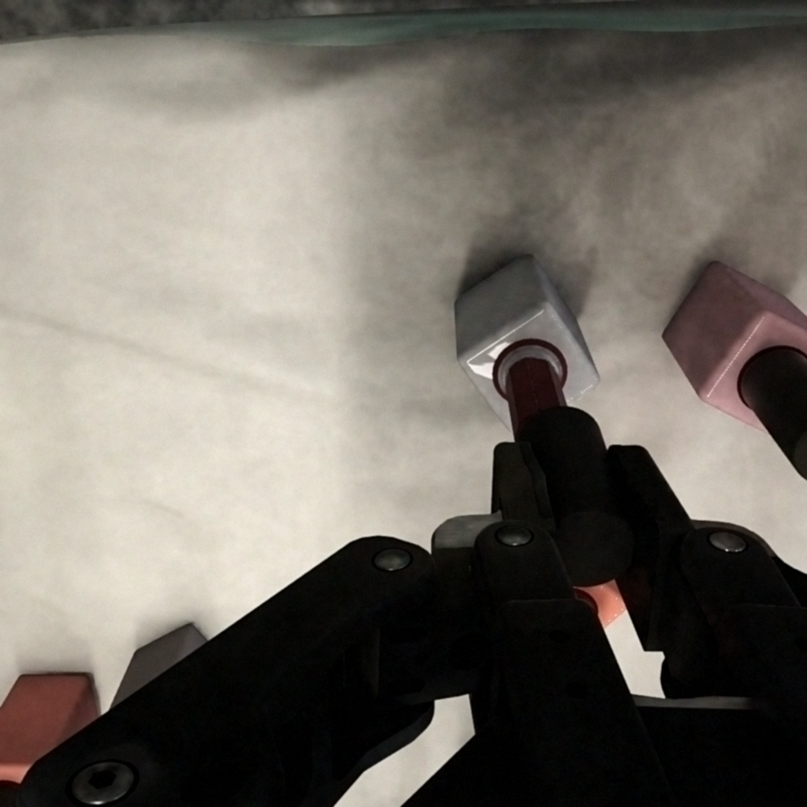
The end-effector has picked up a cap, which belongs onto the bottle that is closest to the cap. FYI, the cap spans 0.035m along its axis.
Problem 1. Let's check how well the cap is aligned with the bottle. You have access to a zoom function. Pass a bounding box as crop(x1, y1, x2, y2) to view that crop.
crop(420, 310, 710, 600)
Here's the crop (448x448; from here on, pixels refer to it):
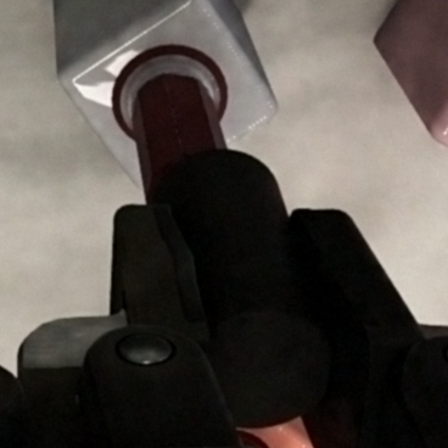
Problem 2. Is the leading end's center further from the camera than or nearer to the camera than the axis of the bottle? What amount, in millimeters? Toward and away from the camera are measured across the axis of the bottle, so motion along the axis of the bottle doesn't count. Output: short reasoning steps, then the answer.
Leading end at [215, 203], bottle at [191, 194]
Gap along the axis ≈ 7.2 mm
Pushed straight on, it lands at [208, 178]
Its miss has a component of 11.8 px nearer to the camera
Scale that way ≈ 6.47 px/mm
Offset = 11.8 / 6.47 = 1.8 mm
=> nearer, 1.8 mm
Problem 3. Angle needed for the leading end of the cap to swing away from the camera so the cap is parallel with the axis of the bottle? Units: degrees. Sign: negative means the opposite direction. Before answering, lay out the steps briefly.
Leading end at [215, 203]
30 mm back along its center line: [251, 346]
If it were straight, that would be at [249, 331]
The difference has a component of 15.4 px further from the camera
At about 7.46 px/mm, that's 15.4 / 7.46 = 2.1 mm
Its back end leans asin(2.1 / 30) = 4° that way, so its leading end points nearer to the camera
=> +4
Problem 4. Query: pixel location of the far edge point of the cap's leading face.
[228, 254]
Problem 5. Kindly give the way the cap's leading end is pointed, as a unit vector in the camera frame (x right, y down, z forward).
[0.02, -0.50, 0.87]
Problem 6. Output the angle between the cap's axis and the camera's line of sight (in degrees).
33°
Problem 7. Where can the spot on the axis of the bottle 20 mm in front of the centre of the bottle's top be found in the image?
[209, 270]
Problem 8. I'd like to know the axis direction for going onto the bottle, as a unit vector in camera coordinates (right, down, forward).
[0.03, -0.44, 0.90]
